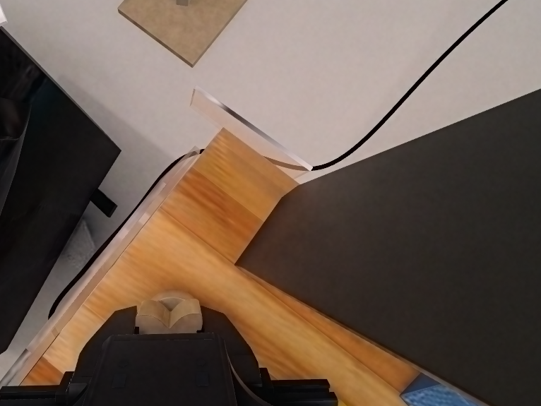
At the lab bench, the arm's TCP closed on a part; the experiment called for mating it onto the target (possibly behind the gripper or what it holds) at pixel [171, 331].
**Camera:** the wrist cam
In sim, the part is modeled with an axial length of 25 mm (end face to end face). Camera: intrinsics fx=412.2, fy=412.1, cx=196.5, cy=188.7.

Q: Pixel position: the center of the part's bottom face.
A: (170, 328)
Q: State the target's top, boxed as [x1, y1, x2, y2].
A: [137, 297, 205, 365]
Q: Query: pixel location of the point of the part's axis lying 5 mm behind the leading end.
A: (170, 332)
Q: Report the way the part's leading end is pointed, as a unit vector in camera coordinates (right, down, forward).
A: [-0.04, 0.06, 1.00]
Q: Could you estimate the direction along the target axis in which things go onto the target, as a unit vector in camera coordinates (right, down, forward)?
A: [-0.04, 0.12, 0.99]
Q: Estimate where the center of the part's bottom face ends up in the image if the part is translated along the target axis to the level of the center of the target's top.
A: (171, 326)
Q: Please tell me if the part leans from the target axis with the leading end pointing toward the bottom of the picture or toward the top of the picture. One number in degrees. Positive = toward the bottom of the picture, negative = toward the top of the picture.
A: -3.7
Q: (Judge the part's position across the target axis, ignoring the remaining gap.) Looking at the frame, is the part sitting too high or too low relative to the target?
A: Too high
